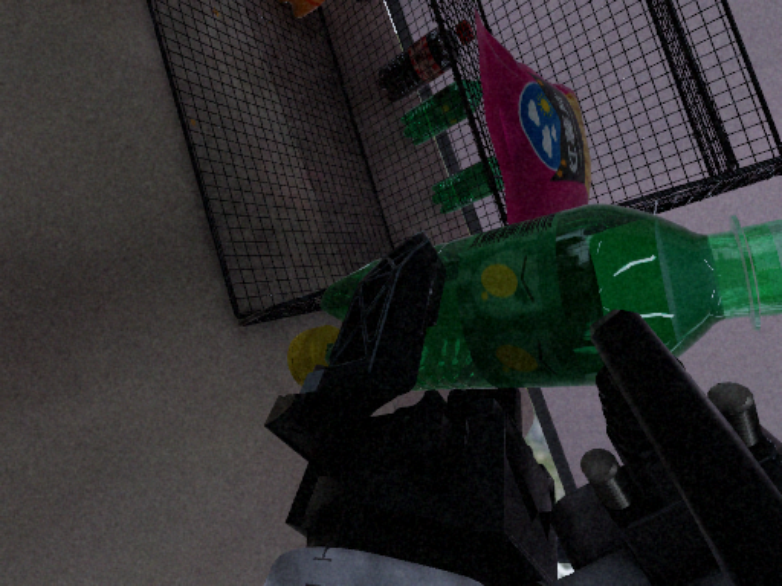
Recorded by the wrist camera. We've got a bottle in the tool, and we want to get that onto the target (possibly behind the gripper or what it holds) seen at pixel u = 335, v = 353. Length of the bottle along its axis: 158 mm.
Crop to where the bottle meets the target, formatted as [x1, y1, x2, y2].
[270, 160, 570, 460]
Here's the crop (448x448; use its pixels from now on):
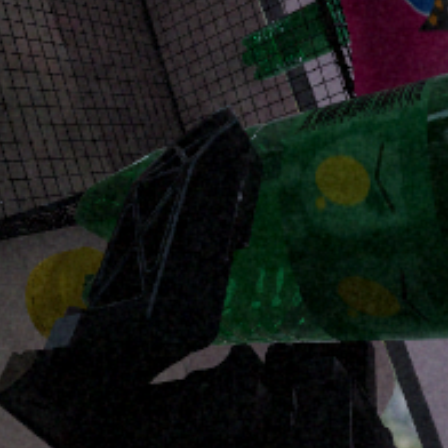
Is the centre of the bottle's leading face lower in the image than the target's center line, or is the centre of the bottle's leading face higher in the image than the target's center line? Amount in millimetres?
higher, 8.0 mm
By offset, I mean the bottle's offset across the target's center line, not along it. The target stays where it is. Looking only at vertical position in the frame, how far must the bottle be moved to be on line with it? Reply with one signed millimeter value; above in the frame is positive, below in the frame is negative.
-8.0 mm
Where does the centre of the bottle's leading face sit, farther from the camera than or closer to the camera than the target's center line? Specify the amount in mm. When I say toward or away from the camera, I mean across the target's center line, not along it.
farther, 4.7 mm
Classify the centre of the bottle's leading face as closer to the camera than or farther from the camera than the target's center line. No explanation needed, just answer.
farther
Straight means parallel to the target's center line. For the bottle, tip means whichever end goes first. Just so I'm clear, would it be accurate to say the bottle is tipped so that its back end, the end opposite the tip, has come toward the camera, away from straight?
Yes
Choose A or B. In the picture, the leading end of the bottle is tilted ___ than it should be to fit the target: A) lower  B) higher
B
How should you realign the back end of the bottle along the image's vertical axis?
Tilt it up
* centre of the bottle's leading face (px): (128, 253)
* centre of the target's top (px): (96, 289)
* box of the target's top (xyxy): [63, 246, 126, 334]
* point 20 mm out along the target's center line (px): (143, 276)
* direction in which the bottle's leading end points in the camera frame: [-0.80, 0.16, 0.58]
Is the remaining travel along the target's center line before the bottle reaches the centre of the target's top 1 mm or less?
no
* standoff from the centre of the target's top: 13.0 mm
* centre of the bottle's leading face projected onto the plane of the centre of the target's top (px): (99, 263)
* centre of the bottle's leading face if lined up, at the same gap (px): (126, 281)
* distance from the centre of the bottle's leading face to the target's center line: 9.3 mm
